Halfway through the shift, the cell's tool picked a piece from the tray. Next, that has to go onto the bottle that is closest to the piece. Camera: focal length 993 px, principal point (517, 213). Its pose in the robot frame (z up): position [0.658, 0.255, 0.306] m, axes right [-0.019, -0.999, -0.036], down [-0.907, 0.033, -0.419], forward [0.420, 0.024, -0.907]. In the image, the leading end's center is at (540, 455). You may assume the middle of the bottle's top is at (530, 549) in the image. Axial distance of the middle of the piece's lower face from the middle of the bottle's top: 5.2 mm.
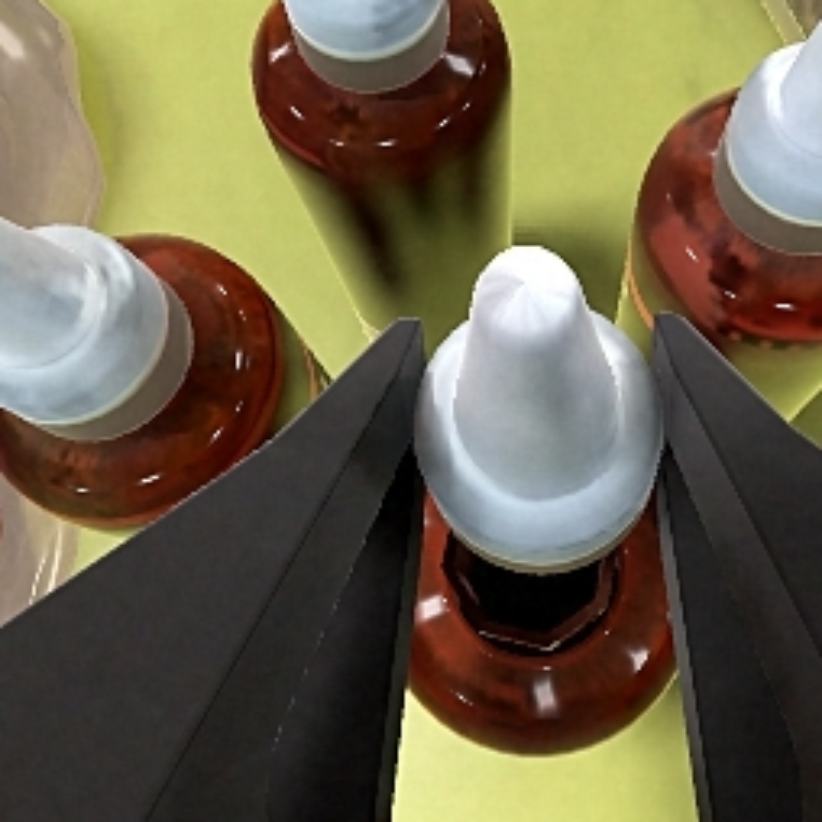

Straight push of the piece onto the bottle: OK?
No. Move the piece 1.4 mm to the left and 10.4 mm toward the bottom of the picture. Then slide it straight on.

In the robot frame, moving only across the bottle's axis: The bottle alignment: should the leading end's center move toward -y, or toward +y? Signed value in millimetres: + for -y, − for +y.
-1.6

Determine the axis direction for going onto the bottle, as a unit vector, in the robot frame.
[0.00, 0.00, -1.00]

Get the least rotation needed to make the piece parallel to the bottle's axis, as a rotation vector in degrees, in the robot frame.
[0, 0, 0]
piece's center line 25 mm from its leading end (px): (537, 405)
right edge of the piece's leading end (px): (654, 455)
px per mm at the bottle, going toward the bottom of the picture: 8.5
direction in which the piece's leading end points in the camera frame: [0.03, 0.42, 0.91]
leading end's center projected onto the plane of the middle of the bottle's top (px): (541, 463)
